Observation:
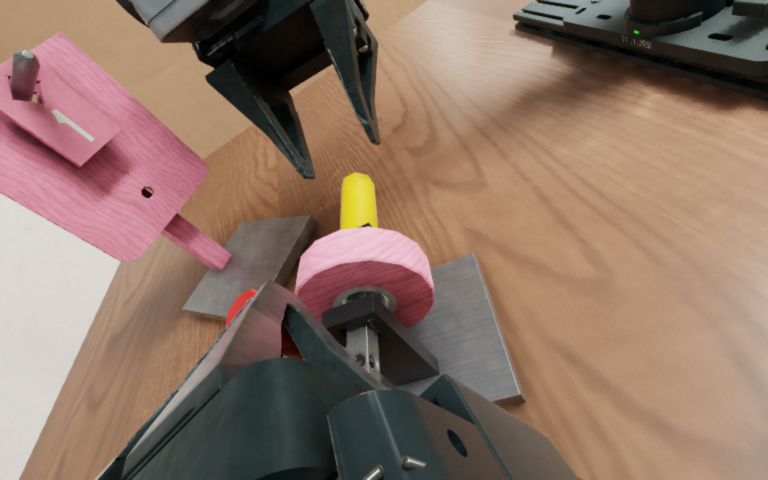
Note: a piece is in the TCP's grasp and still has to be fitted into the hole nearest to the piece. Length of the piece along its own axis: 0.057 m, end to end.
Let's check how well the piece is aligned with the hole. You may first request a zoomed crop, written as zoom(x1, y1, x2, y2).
zoom(320, 320, 420, 420)
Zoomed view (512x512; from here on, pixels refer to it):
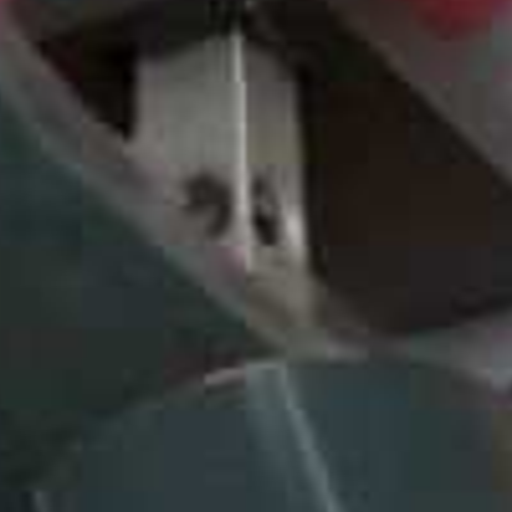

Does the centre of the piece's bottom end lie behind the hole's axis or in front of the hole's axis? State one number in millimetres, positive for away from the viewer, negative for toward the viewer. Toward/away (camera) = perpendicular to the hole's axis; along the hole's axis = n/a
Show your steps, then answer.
Leading end at (178, 203), hole at (188, 212)
Gap along the axis ≈ 2.7 mm
Pushed straight in, it lands at (195, 215)
Its miss has a component of 7.0 px toward the viewer
Scale that way ≈ 9.33 px/mm
Offset = 7.0 / 9.33 = 0.8 mm
Answer: -0.8
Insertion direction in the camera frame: [0.46, 0.60, 0.65]
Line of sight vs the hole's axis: 39 degrees
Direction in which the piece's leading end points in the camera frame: [0.60, 0.50, 0.63]
